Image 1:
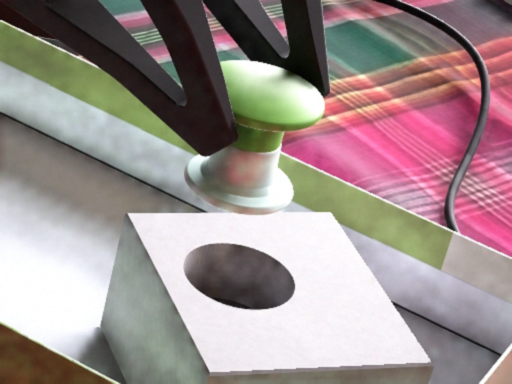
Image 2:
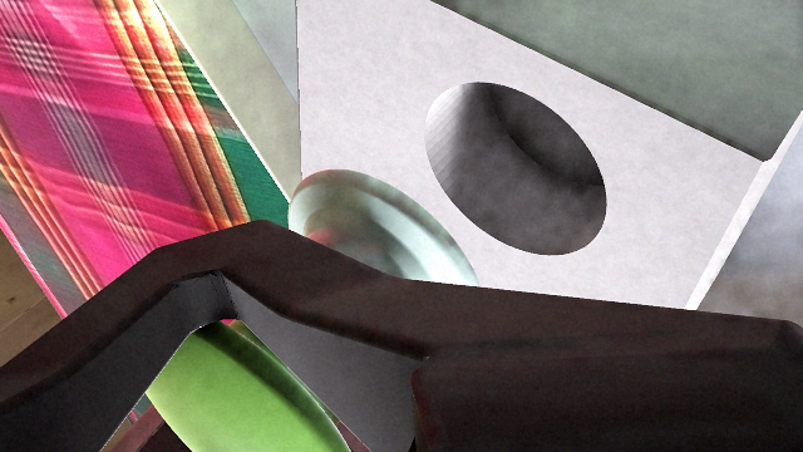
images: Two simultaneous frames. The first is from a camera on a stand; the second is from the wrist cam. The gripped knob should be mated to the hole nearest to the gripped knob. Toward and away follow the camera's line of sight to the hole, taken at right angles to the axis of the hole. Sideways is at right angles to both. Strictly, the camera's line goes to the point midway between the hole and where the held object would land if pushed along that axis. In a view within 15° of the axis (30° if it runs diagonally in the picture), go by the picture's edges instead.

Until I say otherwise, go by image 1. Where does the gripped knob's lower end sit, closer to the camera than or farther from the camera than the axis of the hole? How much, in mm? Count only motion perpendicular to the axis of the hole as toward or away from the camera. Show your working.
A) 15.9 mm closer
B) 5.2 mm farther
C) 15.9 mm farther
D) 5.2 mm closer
Image 1: leading end at [237, 186], hole at [239, 275]
Image 2: leading end at [387, 262], hole at [510, 173]
Let g be the gap along the axis, d the offset away from image 1's camera, and s the offset to the right in image 1
s ≈ -6.8 mm
In image 1 it looks 24.0 mm out along the axis: 0.84 g + 0.54 d = 24.0
In image 2 it looks -4.2 mm across the axis (right is positive): 0.99 d - 0.14 s = -4.2
Solving: g = 31.9 mm, d = -5.2 mm
Answer: D

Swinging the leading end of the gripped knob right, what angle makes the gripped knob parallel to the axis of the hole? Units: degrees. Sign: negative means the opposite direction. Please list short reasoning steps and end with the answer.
Leading end at [237, 186]
30 mm back along its center line: [261, 92]
If it were straight, that would be at [261, 92]
The difference has a component of 0.8 px left
At about 3.7 px/mm, that's 0.8 / 3.7 = 0.2 mm
Its back end leans asin(0.2 / 30) = 0° that way
Answer: 0

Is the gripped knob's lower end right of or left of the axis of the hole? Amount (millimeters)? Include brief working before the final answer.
Leading end at [237, 186], hole at [239, 275]
Gap along the axis ≈ 31.9 mm
Pushed straight in, it lands at [214, 279]
Its miss has a component of 23.6 px left
Scale that way ≈ 3.47 px/mm
Offset = 23.6 / 3.47 = 6.8 mm
Answer: 6.8 mm left
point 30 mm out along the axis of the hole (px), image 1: [262, 188]
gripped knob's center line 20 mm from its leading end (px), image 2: [290, 366]
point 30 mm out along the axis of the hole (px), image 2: [400, 295]
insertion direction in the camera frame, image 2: [0.58, -0.60, 0.55]
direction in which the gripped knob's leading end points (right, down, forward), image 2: [0.57, -0.60, 0.55]
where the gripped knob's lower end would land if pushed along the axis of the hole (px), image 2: [511, 130]
